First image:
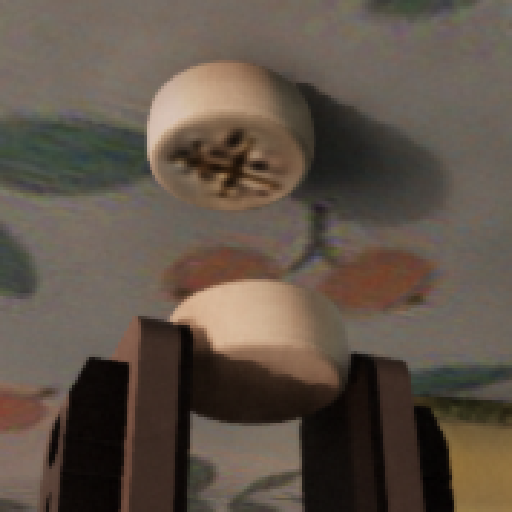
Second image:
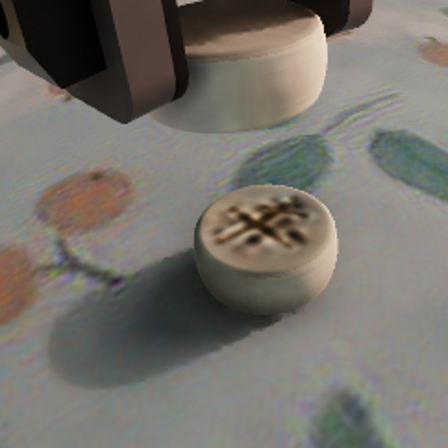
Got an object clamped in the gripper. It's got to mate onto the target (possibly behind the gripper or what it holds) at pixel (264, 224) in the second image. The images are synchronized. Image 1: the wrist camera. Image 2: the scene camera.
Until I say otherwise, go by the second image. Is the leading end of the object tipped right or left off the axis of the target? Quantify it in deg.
0°
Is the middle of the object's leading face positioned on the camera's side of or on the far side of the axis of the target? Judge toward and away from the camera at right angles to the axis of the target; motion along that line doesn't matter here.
camera's side
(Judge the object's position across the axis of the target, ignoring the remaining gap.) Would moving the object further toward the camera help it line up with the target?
No
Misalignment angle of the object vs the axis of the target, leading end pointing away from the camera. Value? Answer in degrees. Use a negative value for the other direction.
1
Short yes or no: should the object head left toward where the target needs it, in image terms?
No
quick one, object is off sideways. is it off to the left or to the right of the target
to the left
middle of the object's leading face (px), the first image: [256, 323]
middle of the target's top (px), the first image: [230, 166]
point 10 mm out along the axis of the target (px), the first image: [230, 222]
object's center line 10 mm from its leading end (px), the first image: [257, 388]
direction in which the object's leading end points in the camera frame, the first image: [-0.05, -0.87, 0.50]
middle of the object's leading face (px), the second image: [231, 91]
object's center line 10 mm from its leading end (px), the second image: [224, 21]
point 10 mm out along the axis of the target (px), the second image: [261, 175]
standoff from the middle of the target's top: 25.7 mm
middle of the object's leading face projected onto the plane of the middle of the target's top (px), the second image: [245, 234]
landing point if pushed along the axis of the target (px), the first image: [254, 174]
